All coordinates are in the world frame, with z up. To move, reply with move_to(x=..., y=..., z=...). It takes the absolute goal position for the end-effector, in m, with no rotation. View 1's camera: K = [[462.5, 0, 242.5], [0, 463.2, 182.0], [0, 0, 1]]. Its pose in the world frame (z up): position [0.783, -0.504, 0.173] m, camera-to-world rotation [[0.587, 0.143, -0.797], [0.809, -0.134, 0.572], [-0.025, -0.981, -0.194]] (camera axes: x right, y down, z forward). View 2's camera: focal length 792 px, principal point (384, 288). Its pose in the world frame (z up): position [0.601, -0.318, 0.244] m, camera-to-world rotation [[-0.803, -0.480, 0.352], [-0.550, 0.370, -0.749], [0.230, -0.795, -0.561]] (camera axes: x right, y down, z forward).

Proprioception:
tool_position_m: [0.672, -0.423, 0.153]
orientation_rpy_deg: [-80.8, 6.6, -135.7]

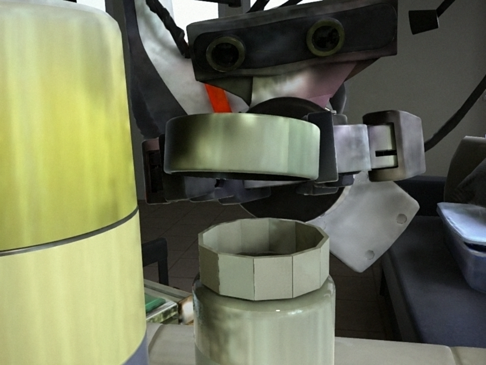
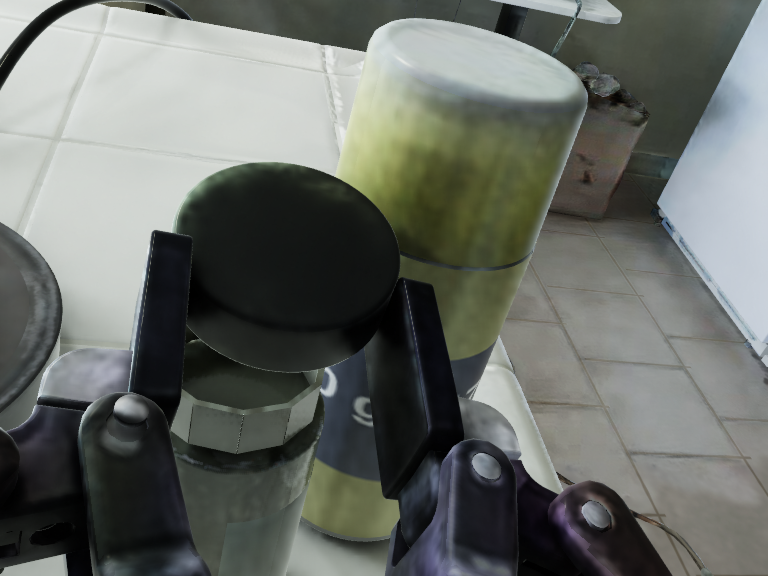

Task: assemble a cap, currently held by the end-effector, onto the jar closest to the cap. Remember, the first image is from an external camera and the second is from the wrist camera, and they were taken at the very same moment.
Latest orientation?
[-80.8, 6.6, -135.7]
